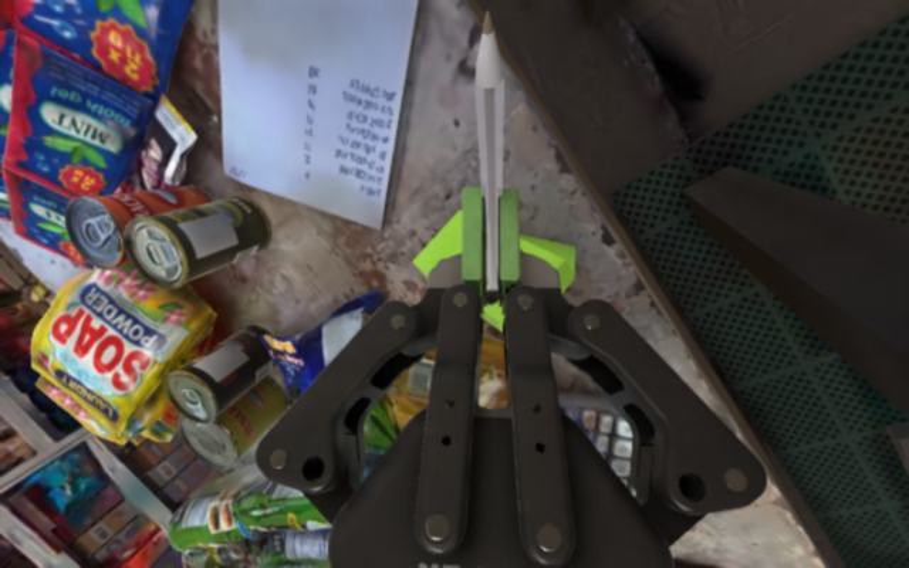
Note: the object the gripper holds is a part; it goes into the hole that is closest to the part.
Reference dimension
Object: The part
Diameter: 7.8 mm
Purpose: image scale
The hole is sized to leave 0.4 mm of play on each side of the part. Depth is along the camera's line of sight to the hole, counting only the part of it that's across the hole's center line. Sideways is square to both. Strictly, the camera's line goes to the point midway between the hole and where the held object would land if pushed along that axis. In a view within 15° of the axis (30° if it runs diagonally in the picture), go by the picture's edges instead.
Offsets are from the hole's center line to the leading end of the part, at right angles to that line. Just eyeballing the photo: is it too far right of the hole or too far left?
It's too far right.
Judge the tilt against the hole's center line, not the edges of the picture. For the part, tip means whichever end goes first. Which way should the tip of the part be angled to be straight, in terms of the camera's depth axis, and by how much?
Toward the camera, 19°
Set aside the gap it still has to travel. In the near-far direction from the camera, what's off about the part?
It's too far from the camera.
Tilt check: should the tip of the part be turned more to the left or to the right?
right
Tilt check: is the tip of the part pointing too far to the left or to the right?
left
